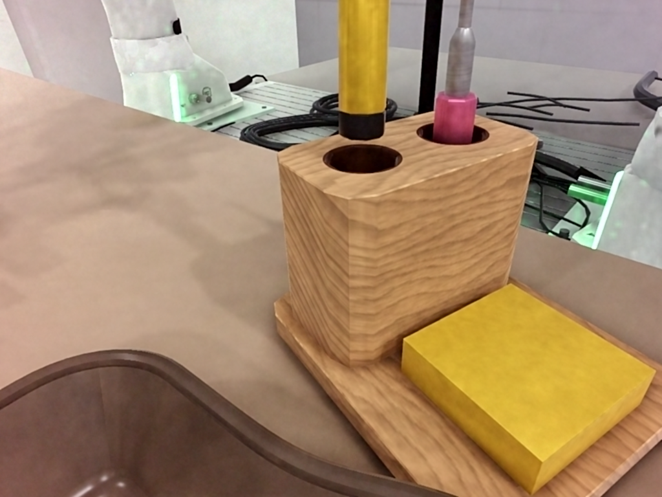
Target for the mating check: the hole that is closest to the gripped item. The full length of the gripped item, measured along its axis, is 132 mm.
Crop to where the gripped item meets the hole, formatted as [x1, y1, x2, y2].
[230, 0, 520, 290]
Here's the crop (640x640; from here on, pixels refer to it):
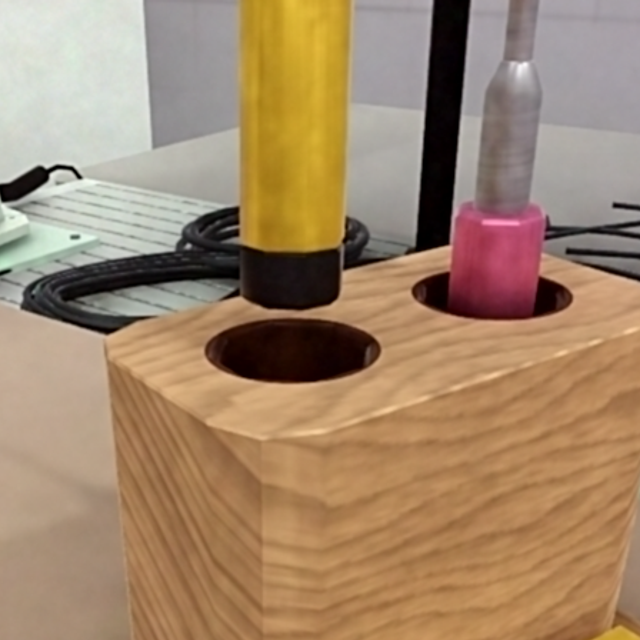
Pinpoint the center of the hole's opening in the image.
[292, 348]
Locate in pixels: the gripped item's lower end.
[291, 299]
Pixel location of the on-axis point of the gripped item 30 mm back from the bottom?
[296, 52]
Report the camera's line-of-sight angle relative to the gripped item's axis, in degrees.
76°
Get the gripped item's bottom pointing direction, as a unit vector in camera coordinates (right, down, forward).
[0.01, 0.88, 0.47]
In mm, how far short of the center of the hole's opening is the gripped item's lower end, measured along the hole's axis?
7.0 mm
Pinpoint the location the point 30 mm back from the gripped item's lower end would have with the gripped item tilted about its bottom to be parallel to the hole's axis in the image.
[292, 54]
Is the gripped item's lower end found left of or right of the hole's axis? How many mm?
Left, 0.2 mm
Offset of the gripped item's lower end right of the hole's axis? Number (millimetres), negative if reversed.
-0.2
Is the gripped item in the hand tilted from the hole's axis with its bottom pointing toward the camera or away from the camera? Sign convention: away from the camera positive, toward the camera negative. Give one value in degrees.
-5
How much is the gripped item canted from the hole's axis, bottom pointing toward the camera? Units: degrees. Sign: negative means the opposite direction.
5
